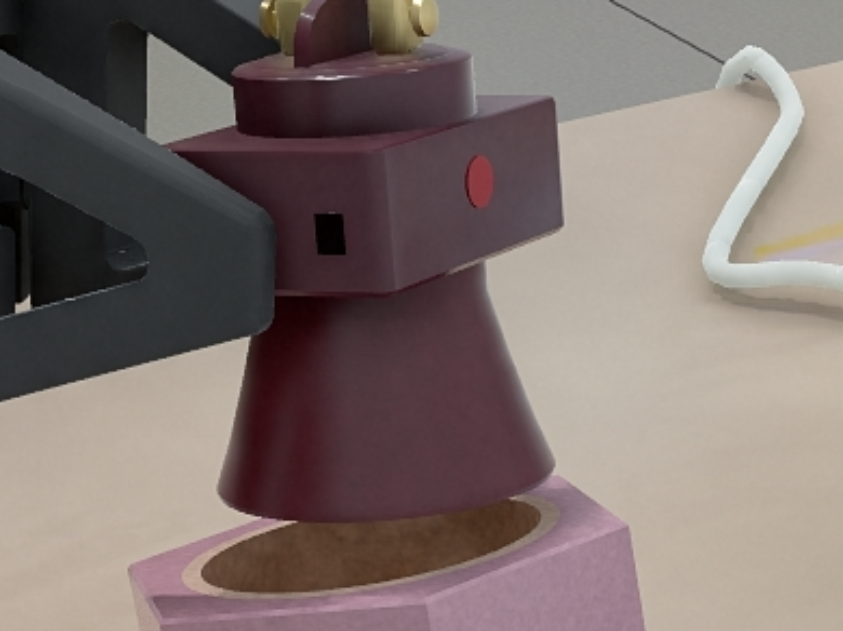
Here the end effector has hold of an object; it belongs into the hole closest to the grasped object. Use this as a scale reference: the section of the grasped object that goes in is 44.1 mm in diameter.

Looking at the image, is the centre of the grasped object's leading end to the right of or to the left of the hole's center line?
Right
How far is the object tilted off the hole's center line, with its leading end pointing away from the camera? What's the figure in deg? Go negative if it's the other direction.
2
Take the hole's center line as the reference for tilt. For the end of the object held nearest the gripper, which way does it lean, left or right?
right
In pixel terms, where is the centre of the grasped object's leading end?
(387, 479)
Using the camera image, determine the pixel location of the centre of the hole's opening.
(371, 542)
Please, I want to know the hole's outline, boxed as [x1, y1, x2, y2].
[200, 496, 541, 593]
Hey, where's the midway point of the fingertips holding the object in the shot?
(374, 238)
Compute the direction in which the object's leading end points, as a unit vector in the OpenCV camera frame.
[0.07, 0.97, 0.25]
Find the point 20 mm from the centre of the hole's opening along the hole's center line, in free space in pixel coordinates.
(345, 393)
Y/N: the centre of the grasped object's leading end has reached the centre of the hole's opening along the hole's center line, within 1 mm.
No
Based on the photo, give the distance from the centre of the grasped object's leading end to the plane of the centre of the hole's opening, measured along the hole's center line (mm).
7.6 mm
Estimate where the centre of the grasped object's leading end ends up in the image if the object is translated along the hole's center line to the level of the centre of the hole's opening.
(396, 535)
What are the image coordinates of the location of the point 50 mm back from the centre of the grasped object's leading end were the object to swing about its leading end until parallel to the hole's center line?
(320, 98)
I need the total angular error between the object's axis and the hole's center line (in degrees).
5 deg
